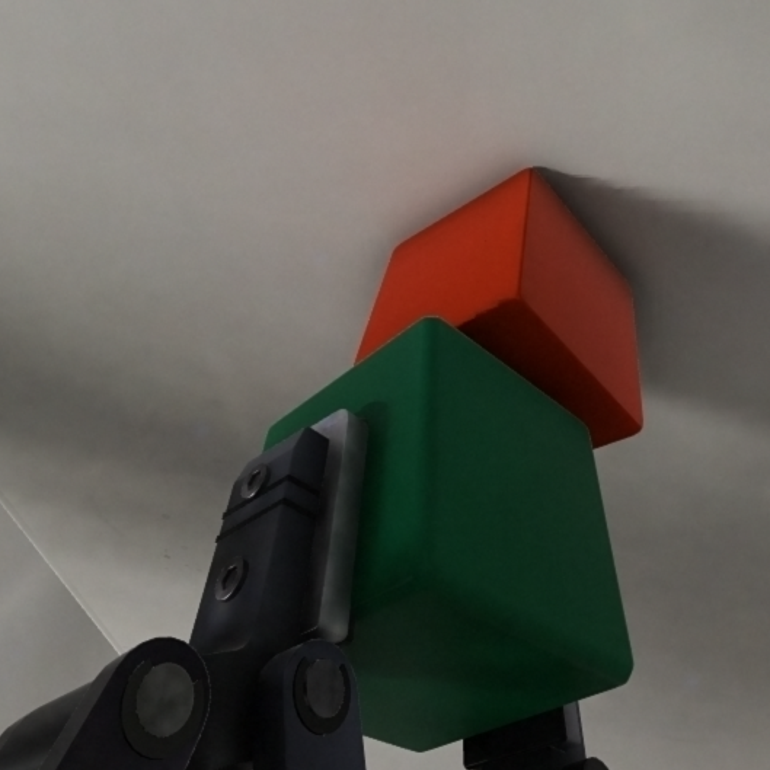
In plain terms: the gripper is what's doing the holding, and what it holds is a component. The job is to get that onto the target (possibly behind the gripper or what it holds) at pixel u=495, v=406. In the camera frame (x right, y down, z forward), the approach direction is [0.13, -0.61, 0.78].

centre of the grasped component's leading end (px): [429, 424]
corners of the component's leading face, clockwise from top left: [265, 424], [432, 305], [590, 423], [426, 512]
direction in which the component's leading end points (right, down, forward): [-0.02, -0.61, 0.79]
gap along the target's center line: 0.0090 m
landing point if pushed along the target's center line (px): [435, 391]
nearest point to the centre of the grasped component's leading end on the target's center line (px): [491, 439]
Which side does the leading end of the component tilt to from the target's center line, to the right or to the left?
left
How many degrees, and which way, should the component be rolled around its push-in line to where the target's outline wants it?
4° clockwise.
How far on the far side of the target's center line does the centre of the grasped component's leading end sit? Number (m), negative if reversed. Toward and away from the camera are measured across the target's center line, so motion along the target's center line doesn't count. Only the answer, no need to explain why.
-0.0016
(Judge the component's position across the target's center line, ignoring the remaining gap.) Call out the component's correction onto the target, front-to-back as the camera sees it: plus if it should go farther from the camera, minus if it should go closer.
+1.6 mm
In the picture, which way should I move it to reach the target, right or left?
right
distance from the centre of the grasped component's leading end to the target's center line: 0.0139 m
